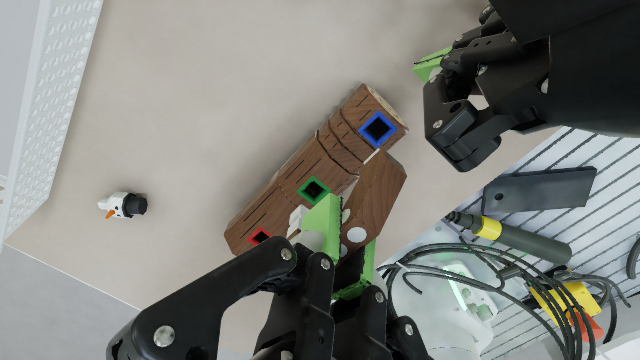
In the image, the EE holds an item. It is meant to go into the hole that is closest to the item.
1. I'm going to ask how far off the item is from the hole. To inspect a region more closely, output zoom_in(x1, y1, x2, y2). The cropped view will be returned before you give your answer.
zoom_in(250, 140, 350, 240)
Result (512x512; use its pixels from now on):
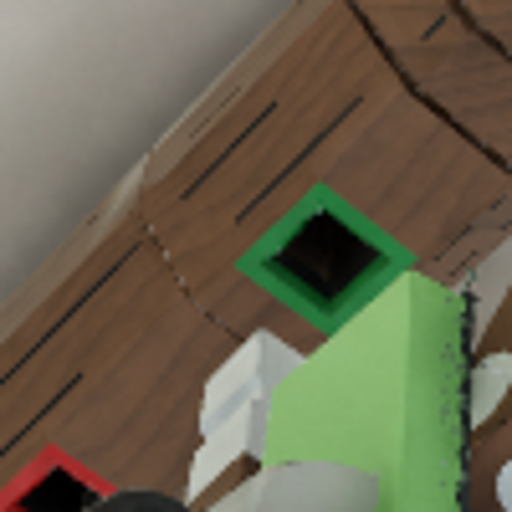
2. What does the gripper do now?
Move the item 6.9 mm right and 4.7 mm away from the camera. Then guide it straight in.
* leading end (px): [269, 365]
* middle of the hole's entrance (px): [326, 261]
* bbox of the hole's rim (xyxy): [263, 207, 388, 314]
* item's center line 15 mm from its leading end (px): [261, 431]
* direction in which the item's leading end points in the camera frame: [0.02, -0.49, 0.87]
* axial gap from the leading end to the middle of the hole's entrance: 36.1 mm
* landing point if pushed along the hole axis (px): [285, 232]
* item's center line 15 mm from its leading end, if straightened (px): [261, 431]
